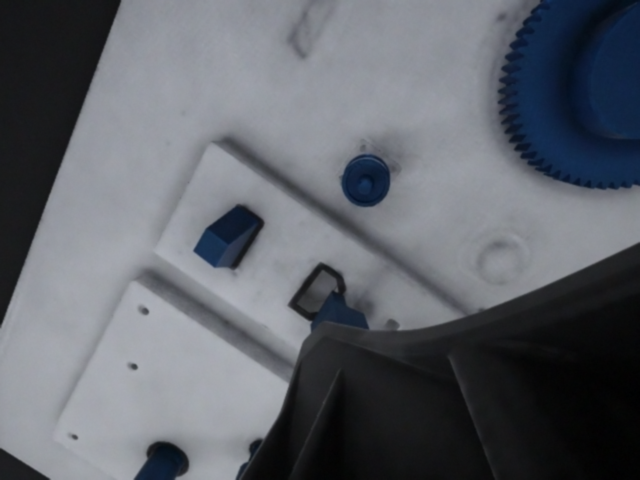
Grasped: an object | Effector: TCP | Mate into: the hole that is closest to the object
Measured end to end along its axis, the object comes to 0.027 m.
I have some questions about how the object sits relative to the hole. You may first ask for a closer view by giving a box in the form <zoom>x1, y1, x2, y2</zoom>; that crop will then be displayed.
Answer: <zoom>270, 250, 410, 390</zoom>
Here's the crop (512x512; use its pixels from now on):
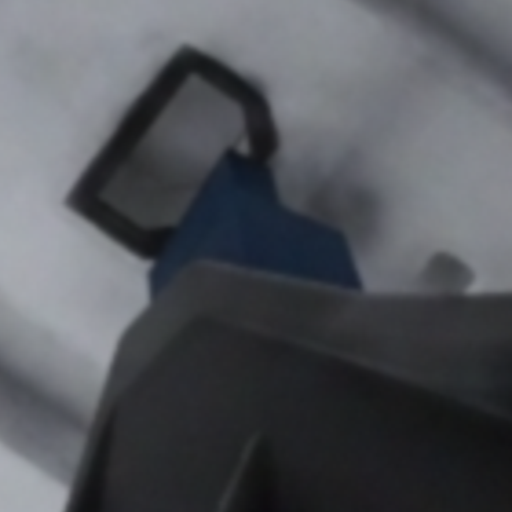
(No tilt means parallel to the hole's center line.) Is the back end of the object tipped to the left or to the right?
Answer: right
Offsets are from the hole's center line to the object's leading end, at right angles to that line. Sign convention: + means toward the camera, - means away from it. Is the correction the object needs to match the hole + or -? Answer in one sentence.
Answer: The correction is +.
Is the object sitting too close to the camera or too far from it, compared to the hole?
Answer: Too far
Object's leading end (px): [220, 226]
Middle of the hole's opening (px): [181, 163]
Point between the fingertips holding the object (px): [227, 329]
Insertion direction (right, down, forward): [0.15, -0.30, 0.94]
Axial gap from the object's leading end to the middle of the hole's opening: 1.6 mm
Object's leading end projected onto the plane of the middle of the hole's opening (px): [221, 218]
